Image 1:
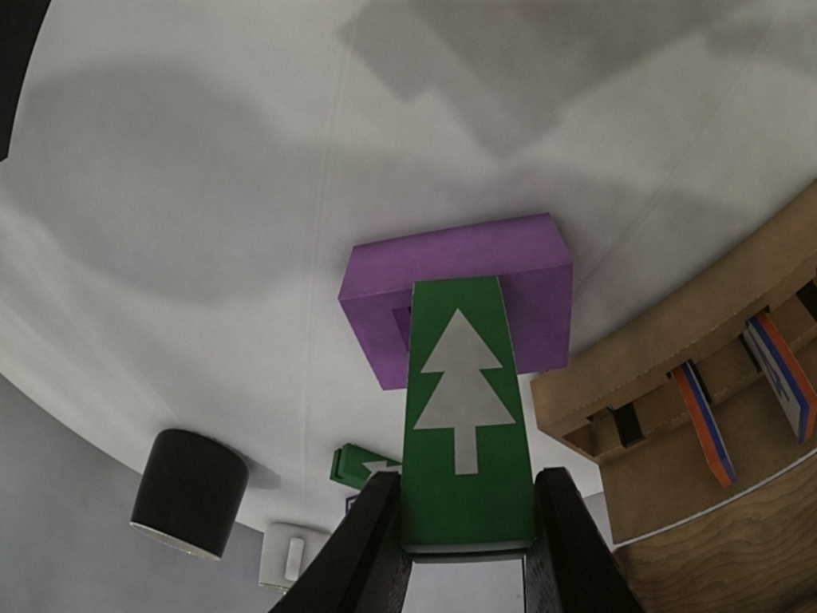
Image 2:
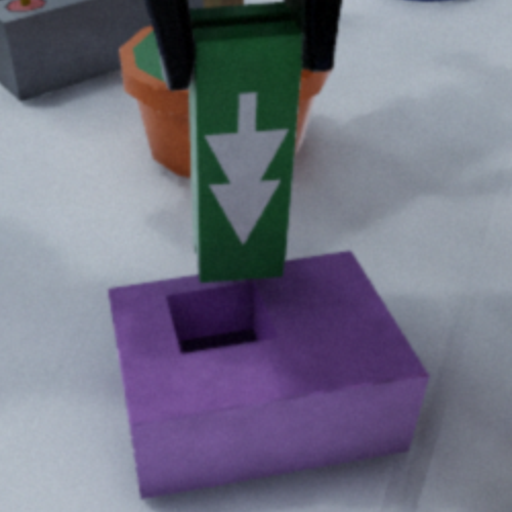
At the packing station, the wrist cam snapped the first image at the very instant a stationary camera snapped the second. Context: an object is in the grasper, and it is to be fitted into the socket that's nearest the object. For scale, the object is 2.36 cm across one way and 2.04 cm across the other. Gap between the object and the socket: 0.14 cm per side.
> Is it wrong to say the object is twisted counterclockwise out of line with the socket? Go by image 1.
Yes

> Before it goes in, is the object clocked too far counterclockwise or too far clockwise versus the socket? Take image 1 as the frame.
clockwise

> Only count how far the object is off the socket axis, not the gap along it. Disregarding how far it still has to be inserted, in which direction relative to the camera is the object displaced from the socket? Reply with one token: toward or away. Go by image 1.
toward

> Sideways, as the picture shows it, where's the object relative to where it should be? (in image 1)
Too far right
